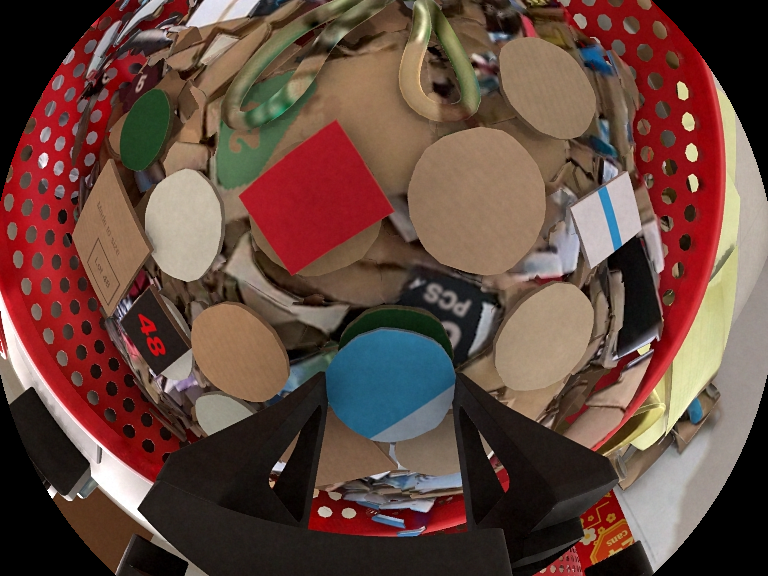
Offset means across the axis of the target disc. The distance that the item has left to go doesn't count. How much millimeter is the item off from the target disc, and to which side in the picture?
2.8 mm to the left
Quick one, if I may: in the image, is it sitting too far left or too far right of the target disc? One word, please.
left
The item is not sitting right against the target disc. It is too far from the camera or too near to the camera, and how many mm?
Too far from the camera, by 9.1 mm.
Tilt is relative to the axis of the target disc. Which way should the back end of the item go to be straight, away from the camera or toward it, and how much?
Away from the camera, 12 degrees.
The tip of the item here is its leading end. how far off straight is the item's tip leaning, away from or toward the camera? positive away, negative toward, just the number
+12°
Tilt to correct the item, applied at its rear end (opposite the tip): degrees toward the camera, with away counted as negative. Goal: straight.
-12°
